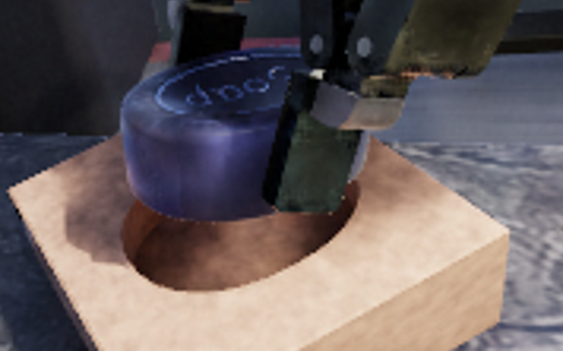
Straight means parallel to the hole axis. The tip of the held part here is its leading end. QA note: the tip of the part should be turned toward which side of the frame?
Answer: Right

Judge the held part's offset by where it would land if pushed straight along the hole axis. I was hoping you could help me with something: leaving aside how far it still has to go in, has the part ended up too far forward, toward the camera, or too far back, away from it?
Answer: back

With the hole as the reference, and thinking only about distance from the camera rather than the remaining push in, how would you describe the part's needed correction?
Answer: Closer to the camera

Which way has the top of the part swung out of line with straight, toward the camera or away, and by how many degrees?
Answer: Away from the camera, 12°

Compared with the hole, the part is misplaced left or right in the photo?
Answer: Right
